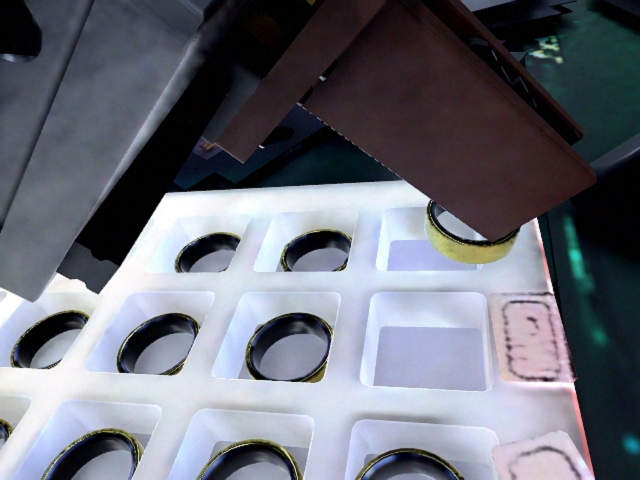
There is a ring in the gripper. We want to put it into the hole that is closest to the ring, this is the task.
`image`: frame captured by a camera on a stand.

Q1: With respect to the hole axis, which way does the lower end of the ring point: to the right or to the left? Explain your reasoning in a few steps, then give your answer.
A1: Lower end at x=469, y=232
10 mm back along its center line: x=475, y=204
If it were straight, that would be at x=469, y=201
The difference has a component of 6.4 px to the right
At about 4.18 px/mm, that's 6.4 / 4.18 = 1.5 mm
Its back end leans asin(1.5 / 10) = 9° that way, so its lower end points to the left
Final answer: left
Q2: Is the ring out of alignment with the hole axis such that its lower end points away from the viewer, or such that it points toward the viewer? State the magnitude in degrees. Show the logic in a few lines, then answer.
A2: Lower end at x=469, y=232
10 mm back along its center line: x=475, y=204
If it were straight, that would be at x=469, y=201
The difference has a component of 1.9 px toward the viewer
At about 2.39 px/mm, that's 1.9 / 2.39 = 0.8 mm
Its back end leans asin(0.8 / 10) = 5° that way, so its lower end points away from the viewer
Final answer: 5° away
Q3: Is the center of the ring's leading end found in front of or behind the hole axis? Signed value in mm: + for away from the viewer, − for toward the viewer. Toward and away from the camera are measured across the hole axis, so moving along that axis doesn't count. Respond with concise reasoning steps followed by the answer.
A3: Lower end at x=469, y=232, hole at x=429, y=236
Gap along the axis ≈ 4.8 mm
Pushed straight in, it lands at x=469, y=246
Its miss has a component of 11.0 px toward the viewer
Scale that way ≈ 2.37 px/mm
Offset = 11.0 / 2.37 = 4.6 mm
Final answer: -4.6
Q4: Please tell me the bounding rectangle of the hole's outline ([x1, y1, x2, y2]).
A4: [376, 205, 482, 270]
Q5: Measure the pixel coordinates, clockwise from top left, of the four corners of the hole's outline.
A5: x=384, y=209, x=477, y=205, x=482, y=269, x=376, y=270
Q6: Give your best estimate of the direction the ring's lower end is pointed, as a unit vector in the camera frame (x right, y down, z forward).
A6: [0.05, 0.70, 0.71]
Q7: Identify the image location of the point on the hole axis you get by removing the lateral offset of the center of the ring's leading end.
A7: x=428, y=223
